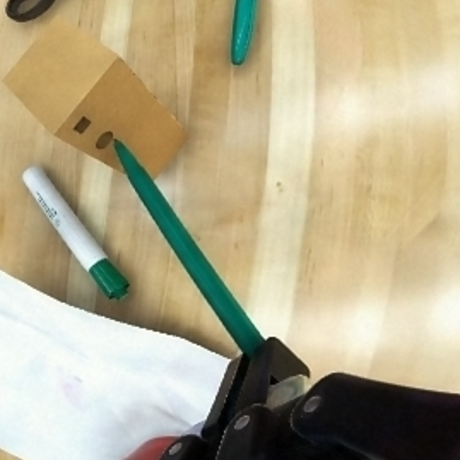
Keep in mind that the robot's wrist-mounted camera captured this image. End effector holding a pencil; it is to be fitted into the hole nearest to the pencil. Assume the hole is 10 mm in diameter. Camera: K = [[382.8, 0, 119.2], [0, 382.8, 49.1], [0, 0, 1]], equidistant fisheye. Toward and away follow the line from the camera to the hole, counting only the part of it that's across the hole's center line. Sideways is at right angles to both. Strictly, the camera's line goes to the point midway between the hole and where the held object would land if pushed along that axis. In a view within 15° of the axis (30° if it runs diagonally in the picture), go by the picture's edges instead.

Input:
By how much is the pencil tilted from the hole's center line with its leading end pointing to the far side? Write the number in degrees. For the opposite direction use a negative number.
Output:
7
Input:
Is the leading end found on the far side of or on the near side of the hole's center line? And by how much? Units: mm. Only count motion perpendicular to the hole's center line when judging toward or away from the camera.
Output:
0.5 mm to the far side
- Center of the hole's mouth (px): (104, 140)
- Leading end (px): (114, 138)
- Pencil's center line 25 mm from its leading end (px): (139, 178)
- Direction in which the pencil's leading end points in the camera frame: [-0.43, -0.51, 0.74]
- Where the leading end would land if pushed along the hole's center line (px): (110, 135)
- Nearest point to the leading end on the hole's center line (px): (108, 143)
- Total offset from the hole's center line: 3.5 mm
